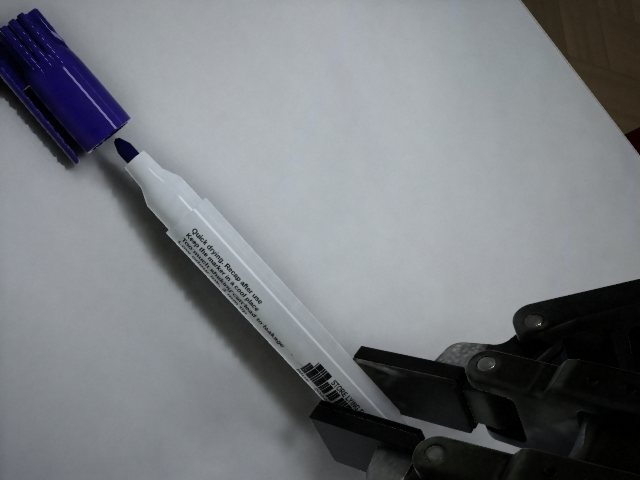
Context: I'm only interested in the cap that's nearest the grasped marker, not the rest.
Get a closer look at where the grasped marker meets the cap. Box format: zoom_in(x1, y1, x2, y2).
zoom_in(50, 110, 190, 250)
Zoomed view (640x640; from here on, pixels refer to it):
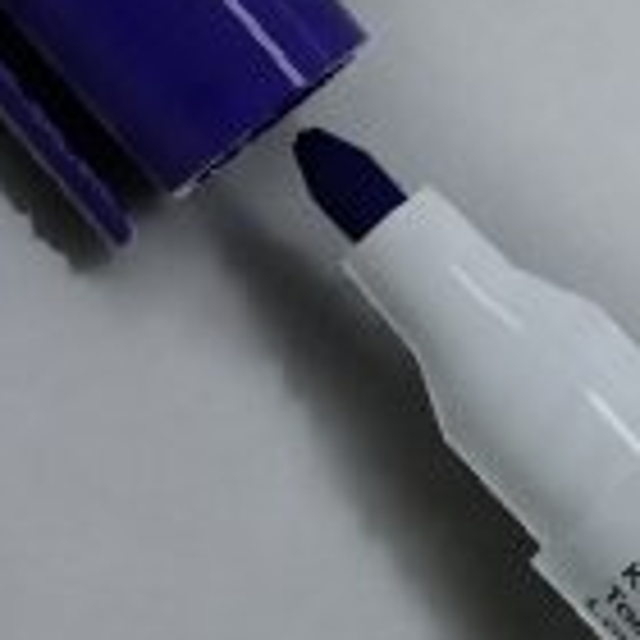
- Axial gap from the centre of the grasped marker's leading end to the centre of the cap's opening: 2 mm
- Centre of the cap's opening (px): (272, 120)
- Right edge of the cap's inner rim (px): (358, 52)

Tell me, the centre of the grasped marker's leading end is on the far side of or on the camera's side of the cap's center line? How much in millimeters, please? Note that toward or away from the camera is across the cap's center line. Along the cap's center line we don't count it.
Hard to tell from this view: probably between 9 mm to the camera's side and 19 mm to the far side. A closer look or another angle would help.
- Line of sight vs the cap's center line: 88 degrees
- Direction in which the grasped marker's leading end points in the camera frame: [-0.66, -0.74, -0.17]

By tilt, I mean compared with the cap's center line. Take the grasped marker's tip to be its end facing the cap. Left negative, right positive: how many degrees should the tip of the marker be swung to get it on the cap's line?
2°

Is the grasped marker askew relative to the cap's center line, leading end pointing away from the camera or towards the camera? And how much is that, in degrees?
Away, 5 degrees
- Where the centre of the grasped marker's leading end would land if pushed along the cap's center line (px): (281, 111)
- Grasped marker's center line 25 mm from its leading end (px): (582, 438)
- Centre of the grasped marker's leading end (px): (298, 131)
